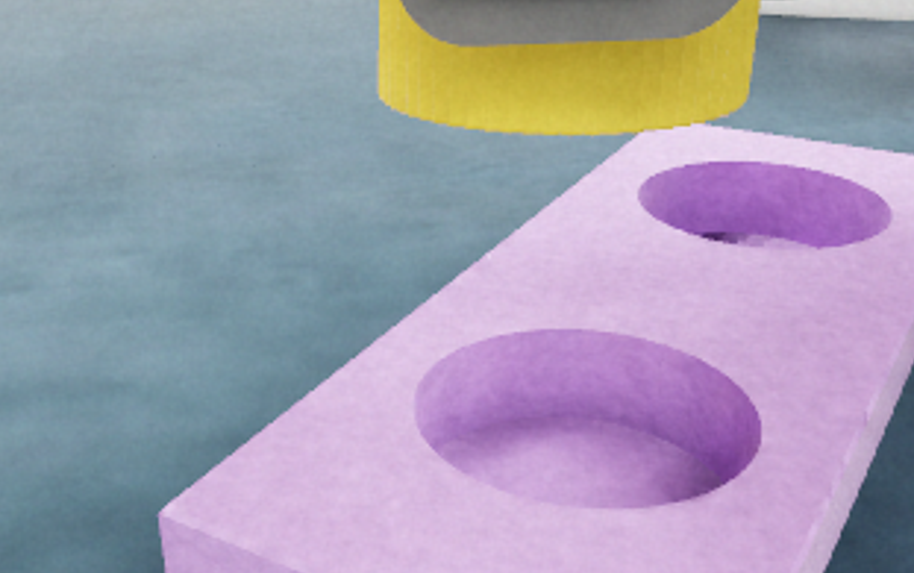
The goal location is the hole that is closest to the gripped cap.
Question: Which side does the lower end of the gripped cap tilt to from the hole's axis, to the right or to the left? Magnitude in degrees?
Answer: Right, 1°
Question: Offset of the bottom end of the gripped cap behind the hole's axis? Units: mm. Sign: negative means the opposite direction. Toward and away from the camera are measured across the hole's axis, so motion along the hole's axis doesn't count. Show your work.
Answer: Lower end at (557, 93), hole at (582, 407)
Gap along the axis ≈ 29.7 mm
Pushed straight in, it lands at (533, 400)
Its miss has a component of 2.6 px away from the viewer
Scale that way ≈ 5.37 px/mm
Offset = 2.6 / 5.37 = 0.5 mm
So: 0.5
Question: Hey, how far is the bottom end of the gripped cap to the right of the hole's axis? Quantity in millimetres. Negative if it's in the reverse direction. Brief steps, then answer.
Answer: Lower end at (557, 93), hole at (582, 407)
Gap along the axis ≈ 29.7 mm
Pushed straight in, it lands at (533, 400)
Its miss has a component of 49.5 px to the left
Scale that way ≈ 10.62 px/mm
Offset = 49.5 / 10.62 = 4.7 mm
So: -4.7
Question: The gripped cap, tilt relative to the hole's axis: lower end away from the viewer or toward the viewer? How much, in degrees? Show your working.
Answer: If it were straight, the gripped cap would be seen about 74° from end-on
It's seen about 78° from end-on
Its upper end leans 78 - 74 = 4° away from the viewer, so its lower end points toward the viewer
So: Toward, 4°
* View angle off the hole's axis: 59°
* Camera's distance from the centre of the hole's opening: 10.8 cm
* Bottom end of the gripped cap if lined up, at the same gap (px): (615, 96)
